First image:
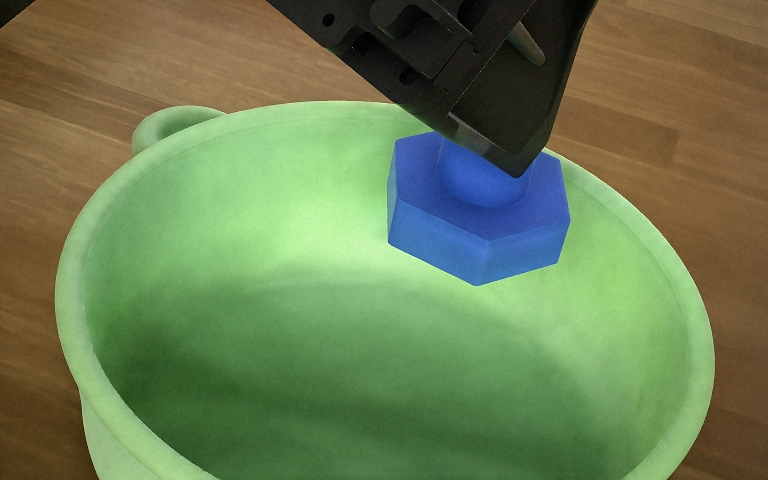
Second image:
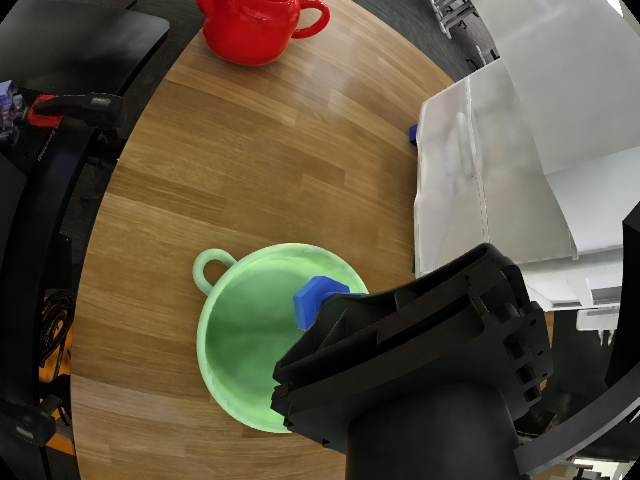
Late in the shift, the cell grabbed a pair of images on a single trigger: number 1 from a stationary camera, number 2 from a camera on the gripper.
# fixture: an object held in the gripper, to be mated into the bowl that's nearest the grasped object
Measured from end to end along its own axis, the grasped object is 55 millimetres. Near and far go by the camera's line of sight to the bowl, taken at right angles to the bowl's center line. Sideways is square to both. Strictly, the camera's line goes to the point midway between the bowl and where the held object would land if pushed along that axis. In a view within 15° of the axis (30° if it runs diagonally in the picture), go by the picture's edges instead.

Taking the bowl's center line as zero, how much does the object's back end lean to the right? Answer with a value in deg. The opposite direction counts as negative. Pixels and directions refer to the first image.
0.8
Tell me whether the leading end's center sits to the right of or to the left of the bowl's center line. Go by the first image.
right
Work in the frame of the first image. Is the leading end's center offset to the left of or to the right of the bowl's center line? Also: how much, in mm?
16.0 mm right
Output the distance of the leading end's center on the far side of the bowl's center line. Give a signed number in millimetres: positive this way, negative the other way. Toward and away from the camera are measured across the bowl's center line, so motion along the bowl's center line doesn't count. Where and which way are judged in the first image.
28.5
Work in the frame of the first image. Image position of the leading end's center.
(470, 223)
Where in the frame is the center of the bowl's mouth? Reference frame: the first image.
(390, 283)
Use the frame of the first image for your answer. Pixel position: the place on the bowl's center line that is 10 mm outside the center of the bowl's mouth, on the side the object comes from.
(396, 251)
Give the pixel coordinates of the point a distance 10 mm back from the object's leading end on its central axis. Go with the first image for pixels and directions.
(478, 192)
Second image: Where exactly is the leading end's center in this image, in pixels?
(319, 306)
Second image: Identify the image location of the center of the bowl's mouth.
(300, 344)
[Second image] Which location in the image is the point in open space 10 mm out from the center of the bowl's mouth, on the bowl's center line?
(307, 346)
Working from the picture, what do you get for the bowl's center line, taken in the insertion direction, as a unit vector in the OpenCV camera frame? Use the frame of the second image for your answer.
[-0.51, 0.15, 0.85]
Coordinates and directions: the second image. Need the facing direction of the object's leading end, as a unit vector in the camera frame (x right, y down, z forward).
[-0.52, 0.15, 0.84]
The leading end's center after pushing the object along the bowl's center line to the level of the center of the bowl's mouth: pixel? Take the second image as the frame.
(318, 306)
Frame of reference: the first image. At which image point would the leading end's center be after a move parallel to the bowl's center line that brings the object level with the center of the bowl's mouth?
(469, 225)
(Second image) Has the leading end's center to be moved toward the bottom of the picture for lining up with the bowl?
yes
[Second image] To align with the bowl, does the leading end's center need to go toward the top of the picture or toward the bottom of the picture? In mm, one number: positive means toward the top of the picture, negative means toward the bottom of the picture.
-32.0
